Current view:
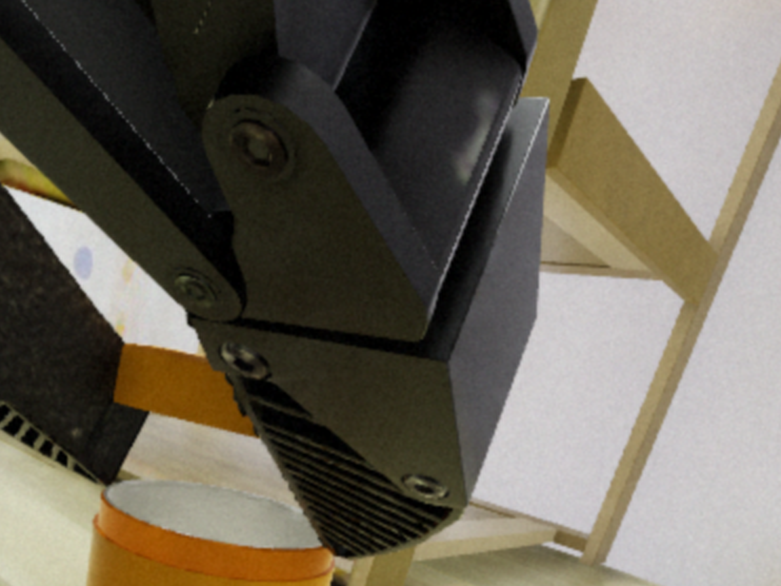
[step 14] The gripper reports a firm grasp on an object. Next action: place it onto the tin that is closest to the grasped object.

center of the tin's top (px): (222, 510)
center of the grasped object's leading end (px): (240, 431)
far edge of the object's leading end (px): (240, 430)
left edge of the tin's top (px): (102, 486)
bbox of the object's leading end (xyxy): [113, 401, 362, 461]
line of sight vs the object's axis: 89°
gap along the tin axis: 17 mm
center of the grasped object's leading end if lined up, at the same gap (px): (236, 432)
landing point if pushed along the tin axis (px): (226, 508)
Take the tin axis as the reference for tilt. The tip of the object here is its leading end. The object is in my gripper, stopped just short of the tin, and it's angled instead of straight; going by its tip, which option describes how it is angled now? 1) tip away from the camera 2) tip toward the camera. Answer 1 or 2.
2
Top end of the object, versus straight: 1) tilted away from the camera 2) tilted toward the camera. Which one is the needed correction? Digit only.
2
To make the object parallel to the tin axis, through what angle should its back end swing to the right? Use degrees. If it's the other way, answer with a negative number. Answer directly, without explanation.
-2
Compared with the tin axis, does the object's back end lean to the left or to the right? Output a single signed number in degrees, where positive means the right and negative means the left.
2
